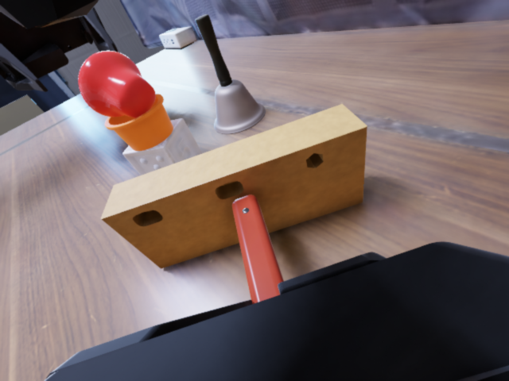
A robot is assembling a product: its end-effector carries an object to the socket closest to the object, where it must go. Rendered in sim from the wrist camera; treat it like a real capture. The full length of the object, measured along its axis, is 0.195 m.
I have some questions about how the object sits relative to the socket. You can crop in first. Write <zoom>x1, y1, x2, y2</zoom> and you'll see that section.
<zoom>170, 150, 310, 290</zoom>
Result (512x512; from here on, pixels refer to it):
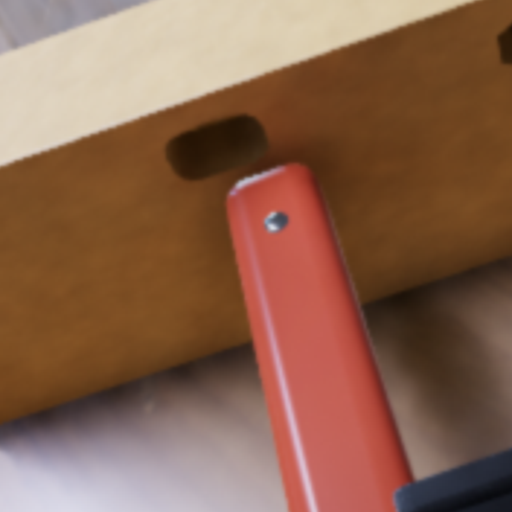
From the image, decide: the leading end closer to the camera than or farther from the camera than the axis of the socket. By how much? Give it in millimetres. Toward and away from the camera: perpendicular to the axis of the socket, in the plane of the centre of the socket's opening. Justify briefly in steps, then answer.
Leading end at (270, 182), socket at (216, 147)
Gap along the axis ≈ 2.6 mm
Pushed straight in, it lands at (268, 172)
Its miss has a component of 34.3 px farther from the camera
Scale that way ≈ 4.1 px/mm
Offset = 34.3 / 4.1 = 8.4 mm
So: 8.4 mm farther
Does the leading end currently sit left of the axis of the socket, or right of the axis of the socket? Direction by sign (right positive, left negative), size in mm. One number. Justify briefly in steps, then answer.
Leading end at (270, 182), socket at (216, 147)
Gap along the axis ≈ 2.6 mm
Pushed straight in, it lands at (268, 172)
Its miss has a component of 45.9 px right
Scale that way ≈ 5.63 px/mm
Offset = 45.9 / 5.63 = 8.2 mm
So: 8.2
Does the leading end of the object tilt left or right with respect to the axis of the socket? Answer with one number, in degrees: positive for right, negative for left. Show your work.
Leading end at (270, 182)
50 mm back along its center line: (337, 436)
If it were straight, that would be at (324, 433)
The difference has a component of 11.7 px right
At about 7.21 px/mm, that's 11.7 / 7.21 = 1.6 mm
Its tail end leans asin(1.6 / 50) = 2° that way, so its leading end points left
So: -2
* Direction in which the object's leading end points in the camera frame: [-0.22, -0.68, 0.70]
